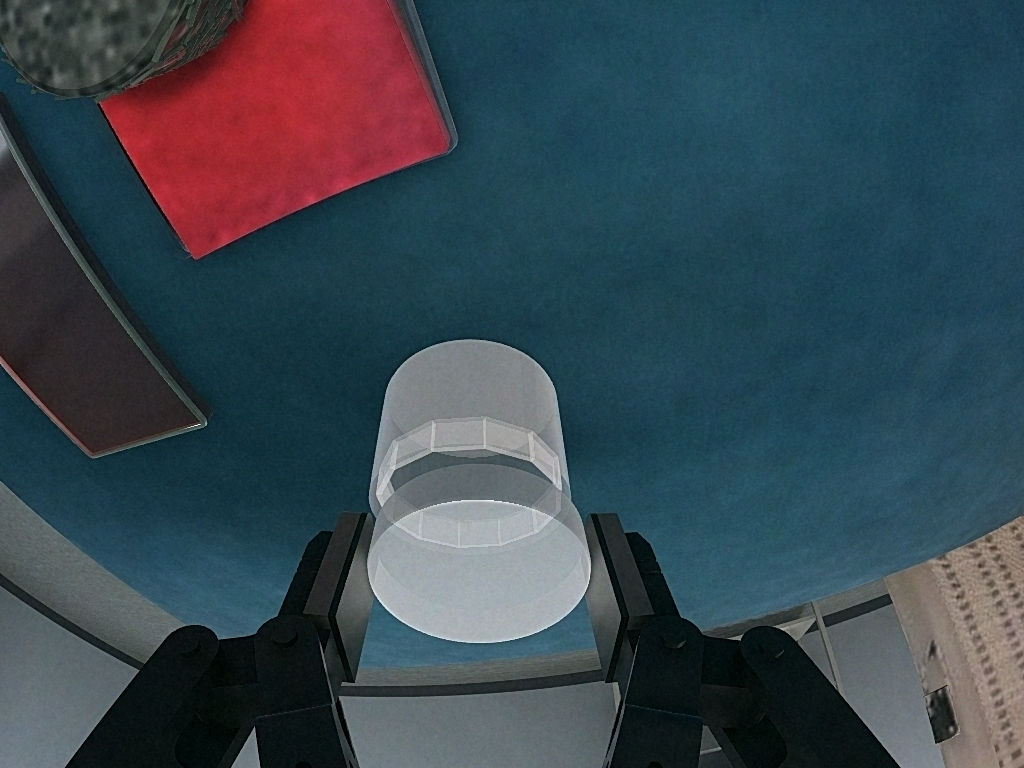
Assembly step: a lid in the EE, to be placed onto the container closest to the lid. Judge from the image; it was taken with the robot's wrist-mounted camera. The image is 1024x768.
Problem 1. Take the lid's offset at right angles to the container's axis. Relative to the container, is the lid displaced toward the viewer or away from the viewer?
Away from the viewer
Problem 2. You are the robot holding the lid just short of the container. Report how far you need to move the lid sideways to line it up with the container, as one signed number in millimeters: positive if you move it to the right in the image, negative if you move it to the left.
-2 mm
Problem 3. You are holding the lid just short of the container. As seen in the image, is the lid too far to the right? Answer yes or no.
Yes
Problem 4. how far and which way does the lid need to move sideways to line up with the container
2 mm left
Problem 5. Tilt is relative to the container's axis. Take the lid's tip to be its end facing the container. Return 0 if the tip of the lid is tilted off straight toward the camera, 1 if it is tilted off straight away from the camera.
1
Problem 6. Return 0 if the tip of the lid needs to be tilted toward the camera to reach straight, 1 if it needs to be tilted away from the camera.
0
